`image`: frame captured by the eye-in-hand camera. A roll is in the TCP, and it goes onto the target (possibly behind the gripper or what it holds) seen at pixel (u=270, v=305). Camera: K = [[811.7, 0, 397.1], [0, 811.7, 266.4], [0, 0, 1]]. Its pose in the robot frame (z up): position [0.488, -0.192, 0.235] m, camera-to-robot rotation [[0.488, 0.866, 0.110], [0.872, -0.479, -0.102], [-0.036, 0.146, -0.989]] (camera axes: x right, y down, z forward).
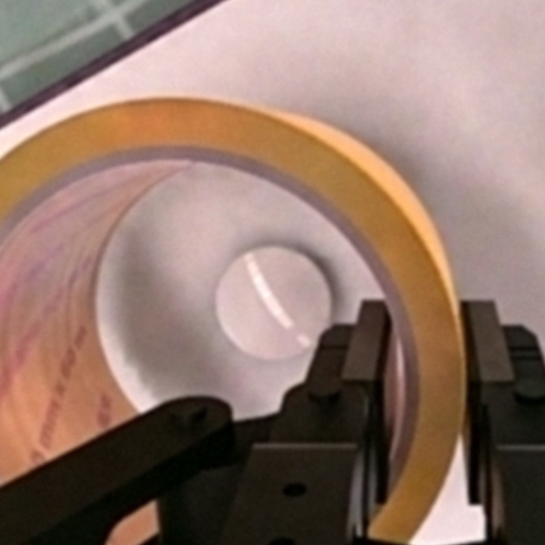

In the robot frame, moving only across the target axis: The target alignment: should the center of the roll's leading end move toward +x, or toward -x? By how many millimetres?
+x, 1 mm

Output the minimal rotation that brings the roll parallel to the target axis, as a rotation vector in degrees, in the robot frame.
[0, -1, 0]

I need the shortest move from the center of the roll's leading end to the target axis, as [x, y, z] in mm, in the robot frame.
[1.1, 2.0, 0.0]

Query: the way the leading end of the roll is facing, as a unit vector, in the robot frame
[-0.01, 0.00, -1.00]

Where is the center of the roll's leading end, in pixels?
[252, 314]

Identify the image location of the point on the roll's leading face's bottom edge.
[258, 503]

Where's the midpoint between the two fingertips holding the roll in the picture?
[428, 360]

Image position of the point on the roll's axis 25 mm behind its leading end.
[227, 339]

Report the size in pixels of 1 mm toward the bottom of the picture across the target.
4.0

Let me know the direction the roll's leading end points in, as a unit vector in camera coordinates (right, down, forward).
[0.04, -0.16, 0.99]

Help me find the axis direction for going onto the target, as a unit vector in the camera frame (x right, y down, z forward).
[0.04, -0.15, 0.99]

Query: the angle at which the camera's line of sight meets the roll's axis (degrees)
17°

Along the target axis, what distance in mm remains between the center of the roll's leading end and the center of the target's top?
10 mm

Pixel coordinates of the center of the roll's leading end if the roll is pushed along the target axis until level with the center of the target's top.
[261, 306]
